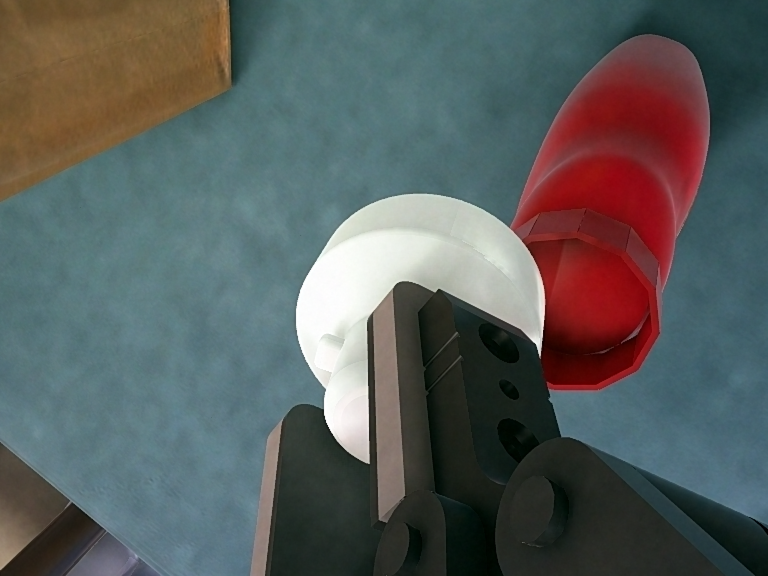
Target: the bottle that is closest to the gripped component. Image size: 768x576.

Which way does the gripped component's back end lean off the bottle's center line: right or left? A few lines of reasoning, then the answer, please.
Leading end at (428,297)
10 mm back along its center line: (418,327)
If it were straight, that would be at (411,322)
The difference has a component of 8.0 px right
At about 5.78 px/mm, that's 8.0 / 5.78 = 1.4 mm
Its back end leans asin(1.4 / 10) = 8° that way, so its leading end points left
=> Right

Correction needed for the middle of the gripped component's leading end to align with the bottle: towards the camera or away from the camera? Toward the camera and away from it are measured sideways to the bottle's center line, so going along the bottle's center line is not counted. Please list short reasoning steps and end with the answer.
Leading end at (428,297), bottle at (564,315)
Gap along the axis ≈ 18.2 mm
Pushed straight on, it lands at (454,258)
Its miss has a component of 5.7 px towards the camera
Scale that way ≈ 4.39 px/mm
Offset = 5.7 / 4.39 = 1.3 mm
=> Away

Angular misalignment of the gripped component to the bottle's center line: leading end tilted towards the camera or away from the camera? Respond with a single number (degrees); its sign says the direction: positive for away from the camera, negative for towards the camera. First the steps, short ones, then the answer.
Leading end at (428,297)
10 mm back along its center line: (418,327)
If it were straight, that would be at (411,322)
The difference has a component of 2.1 px away from the camera
At about 4.84 px/mm, that's 2.1 / 4.84 = 0.4 mm
Its back end leans asin(0.4 / 10) = 2° that way, so its leading end points towards the camera
=> -2
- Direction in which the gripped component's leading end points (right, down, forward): [0.23, -0.51, 0.83]
